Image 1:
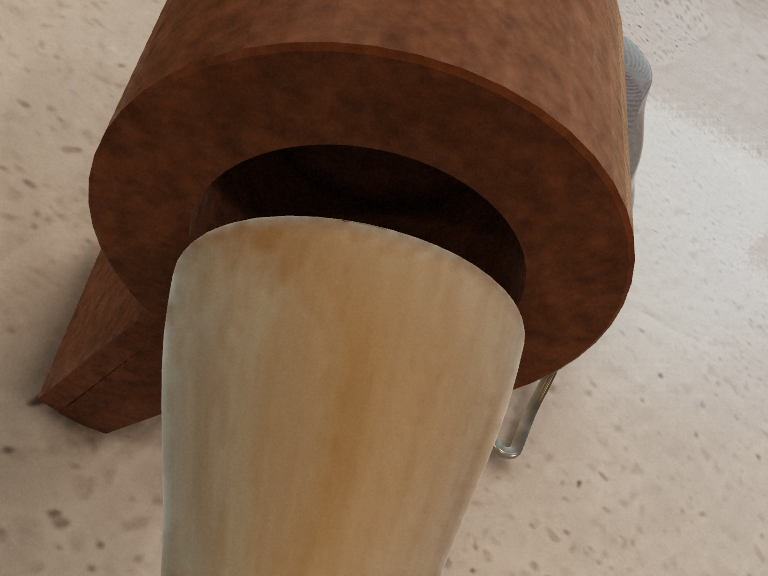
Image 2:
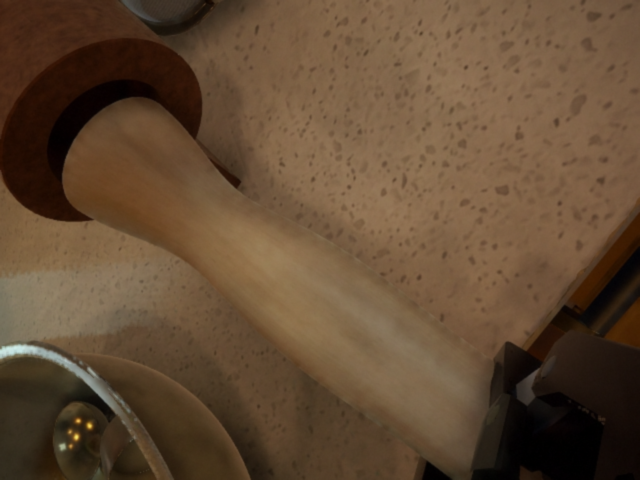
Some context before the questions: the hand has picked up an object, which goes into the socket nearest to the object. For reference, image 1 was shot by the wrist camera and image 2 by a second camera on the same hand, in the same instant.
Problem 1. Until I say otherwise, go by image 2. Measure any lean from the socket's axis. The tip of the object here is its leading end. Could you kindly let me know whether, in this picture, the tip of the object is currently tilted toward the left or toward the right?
The tip is tilted toward the left.
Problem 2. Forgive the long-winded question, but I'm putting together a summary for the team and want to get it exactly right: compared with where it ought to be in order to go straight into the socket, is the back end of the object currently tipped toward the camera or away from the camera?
Away
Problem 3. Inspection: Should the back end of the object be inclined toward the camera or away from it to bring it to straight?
The back end should be inclined 7° toward the camera.
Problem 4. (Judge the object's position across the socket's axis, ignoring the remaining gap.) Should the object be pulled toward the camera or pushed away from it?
pushed
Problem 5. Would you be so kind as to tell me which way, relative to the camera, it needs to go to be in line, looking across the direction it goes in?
Away from the camera
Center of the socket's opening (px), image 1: (355, 268)
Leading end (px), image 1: (351, 292)
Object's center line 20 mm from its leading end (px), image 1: (322, 438)
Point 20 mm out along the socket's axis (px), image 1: (332, 390)
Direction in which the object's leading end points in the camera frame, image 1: [0.16, -0.89, 0.43]
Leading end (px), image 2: (114, 153)
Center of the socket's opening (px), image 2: (113, 139)
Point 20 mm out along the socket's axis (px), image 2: (143, 172)
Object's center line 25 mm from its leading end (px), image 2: (166, 191)
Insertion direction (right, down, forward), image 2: [-0.66, -0.63, 0.40]
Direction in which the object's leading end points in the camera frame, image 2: [-0.79, -0.56, 0.25]
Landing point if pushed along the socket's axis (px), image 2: (103, 141)
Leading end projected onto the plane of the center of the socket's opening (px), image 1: (359, 252)
